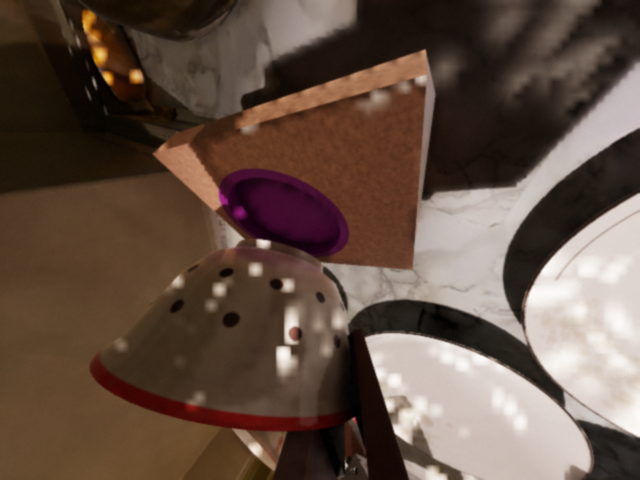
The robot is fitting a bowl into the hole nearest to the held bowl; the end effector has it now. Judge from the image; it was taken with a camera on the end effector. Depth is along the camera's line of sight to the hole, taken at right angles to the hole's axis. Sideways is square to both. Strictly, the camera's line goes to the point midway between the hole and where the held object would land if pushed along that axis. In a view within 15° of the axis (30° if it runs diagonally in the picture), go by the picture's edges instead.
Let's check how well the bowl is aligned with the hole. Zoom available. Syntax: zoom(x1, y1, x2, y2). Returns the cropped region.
zoom(140, 130, 420, 410)
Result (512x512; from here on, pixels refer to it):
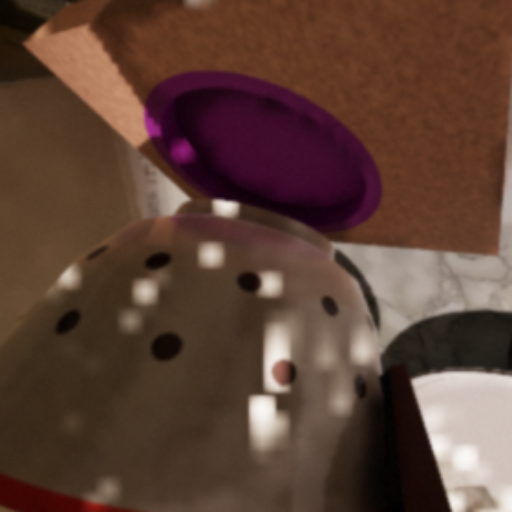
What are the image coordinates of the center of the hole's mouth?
(263, 172)
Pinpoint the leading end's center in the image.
(257, 234)
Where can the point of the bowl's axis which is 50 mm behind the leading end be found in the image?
(208, 395)
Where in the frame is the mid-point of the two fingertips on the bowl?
(376, 418)
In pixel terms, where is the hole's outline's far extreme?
(247, 213)
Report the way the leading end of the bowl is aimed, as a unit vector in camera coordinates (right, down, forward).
[0.21, -0.89, 0.40]
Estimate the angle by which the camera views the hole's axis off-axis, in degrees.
59°
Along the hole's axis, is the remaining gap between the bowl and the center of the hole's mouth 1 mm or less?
No
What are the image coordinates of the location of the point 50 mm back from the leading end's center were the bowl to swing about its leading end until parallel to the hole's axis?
(192, 393)
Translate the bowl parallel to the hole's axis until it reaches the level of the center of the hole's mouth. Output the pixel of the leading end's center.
(278, 185)
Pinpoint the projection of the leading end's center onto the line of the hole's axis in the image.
(240, 222)
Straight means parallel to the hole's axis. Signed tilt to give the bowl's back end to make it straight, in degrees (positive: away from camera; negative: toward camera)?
-6°
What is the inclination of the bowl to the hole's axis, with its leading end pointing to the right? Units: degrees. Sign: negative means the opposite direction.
-5
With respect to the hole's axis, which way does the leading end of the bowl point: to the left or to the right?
Left
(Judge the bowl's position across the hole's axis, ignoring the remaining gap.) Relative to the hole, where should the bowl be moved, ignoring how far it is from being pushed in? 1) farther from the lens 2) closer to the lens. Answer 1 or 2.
2
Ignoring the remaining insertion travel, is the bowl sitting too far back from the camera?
Yes.
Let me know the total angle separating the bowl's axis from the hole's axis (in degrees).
8°
